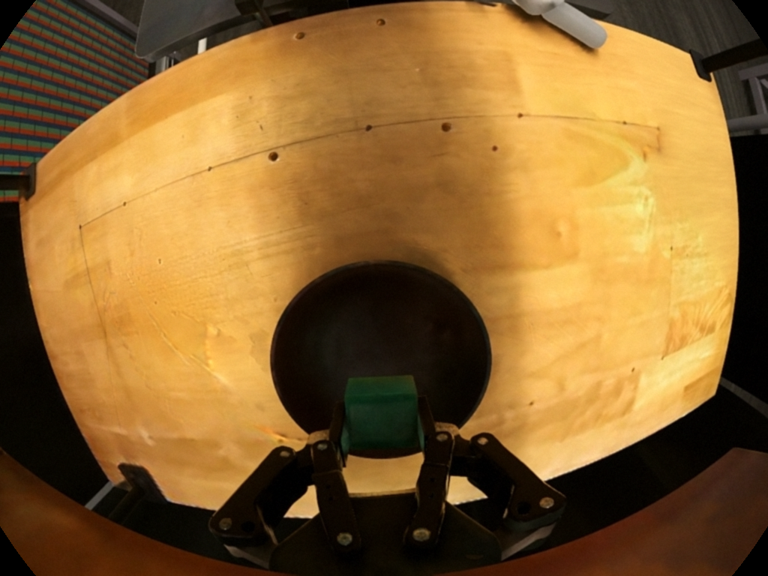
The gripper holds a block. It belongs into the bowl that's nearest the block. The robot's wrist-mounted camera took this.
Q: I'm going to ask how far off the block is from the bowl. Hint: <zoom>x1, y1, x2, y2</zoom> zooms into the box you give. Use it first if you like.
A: <zoom>200, 140, 570, 510</zoom>
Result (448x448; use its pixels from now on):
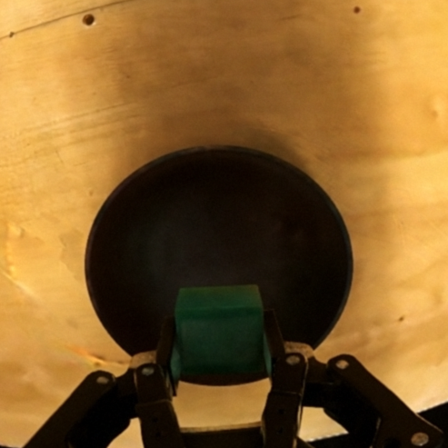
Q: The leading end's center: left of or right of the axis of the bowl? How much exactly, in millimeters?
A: Right, 0.8 mm
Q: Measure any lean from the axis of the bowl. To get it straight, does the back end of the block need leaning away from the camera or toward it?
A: Away from the camera
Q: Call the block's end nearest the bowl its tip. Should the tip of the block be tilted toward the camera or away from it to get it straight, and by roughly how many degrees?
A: Toward the camera, 6°
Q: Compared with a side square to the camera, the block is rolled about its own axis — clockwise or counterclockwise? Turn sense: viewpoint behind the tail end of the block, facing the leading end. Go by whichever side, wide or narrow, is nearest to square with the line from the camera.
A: Counterclockwise
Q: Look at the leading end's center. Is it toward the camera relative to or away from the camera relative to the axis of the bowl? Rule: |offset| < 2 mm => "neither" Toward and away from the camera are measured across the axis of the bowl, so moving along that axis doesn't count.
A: neither
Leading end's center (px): (220, 318)
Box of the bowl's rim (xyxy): [89, 151, 348, 383]
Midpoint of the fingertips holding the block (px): (220, 325)
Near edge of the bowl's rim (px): (219, 150)
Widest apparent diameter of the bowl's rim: 260 px
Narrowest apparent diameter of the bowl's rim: 230 px
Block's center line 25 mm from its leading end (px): (220, 341)
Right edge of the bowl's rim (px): (348, 281)
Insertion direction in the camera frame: [-0.01, -0.21, 0.98]
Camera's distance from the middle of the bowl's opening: 23.1 cm
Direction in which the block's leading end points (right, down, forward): [-0.02, -0.10, 1.00]
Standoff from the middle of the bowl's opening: 35.5 mm
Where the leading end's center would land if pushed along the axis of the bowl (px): (220, 286)
